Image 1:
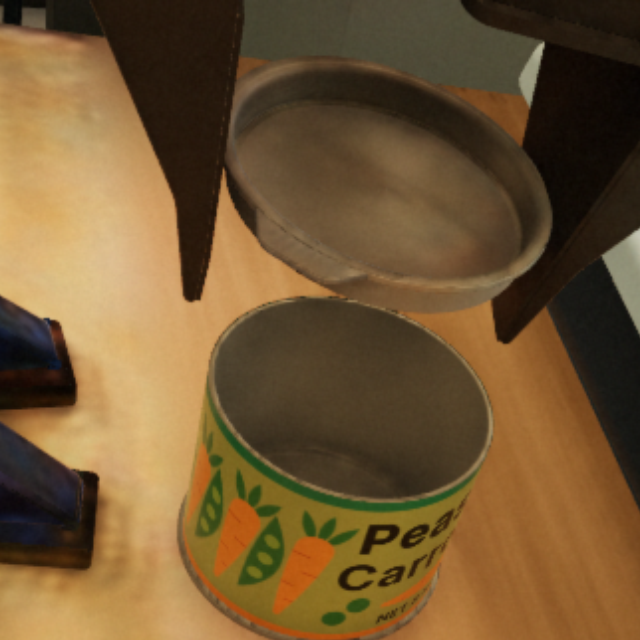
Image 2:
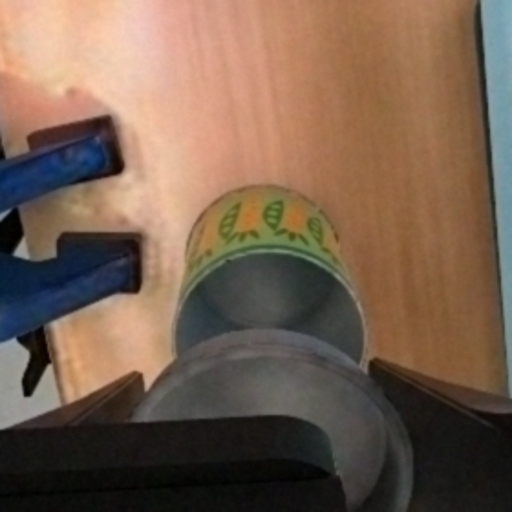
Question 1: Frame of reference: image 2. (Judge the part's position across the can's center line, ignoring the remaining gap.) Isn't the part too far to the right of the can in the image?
No
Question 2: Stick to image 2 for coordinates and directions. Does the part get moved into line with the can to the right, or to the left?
right
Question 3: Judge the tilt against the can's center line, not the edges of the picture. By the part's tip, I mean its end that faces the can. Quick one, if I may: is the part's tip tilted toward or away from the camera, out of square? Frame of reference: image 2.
Toward
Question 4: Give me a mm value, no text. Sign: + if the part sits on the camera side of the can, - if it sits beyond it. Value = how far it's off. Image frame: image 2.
7.1
